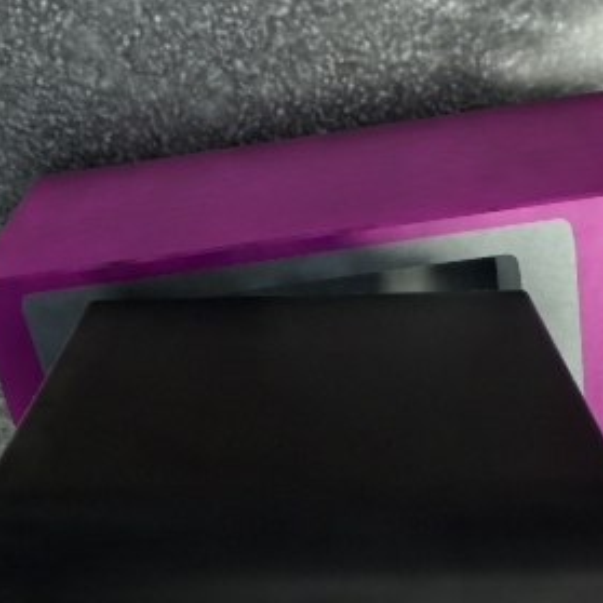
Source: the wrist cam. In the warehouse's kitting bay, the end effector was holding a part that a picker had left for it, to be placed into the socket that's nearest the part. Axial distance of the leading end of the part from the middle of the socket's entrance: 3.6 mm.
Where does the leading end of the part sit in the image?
(311, 404)
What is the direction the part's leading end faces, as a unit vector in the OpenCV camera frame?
[0.03, -0.27, 0.96]
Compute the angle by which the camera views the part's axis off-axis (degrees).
30 degrees
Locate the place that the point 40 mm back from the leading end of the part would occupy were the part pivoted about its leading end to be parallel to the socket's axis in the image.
(310, 600)
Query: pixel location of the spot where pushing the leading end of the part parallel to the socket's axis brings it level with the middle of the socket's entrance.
(311, 391)
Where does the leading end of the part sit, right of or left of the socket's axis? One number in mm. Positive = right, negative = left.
-0.3
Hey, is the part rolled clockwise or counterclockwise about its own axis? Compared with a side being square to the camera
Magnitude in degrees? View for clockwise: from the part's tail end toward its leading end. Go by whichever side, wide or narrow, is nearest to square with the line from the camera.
counterclockwise, 3 degrees
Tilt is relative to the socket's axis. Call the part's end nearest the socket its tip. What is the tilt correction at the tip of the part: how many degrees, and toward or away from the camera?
7° toward the camera
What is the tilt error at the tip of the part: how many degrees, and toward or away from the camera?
7° away from the camera
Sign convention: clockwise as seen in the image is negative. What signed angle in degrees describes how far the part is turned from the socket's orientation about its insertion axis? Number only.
-7
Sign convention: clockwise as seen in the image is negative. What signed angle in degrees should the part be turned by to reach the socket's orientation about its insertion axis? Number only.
7
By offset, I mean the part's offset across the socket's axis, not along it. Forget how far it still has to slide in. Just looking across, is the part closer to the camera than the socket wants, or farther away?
farther away
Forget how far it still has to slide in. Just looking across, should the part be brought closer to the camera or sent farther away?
closer
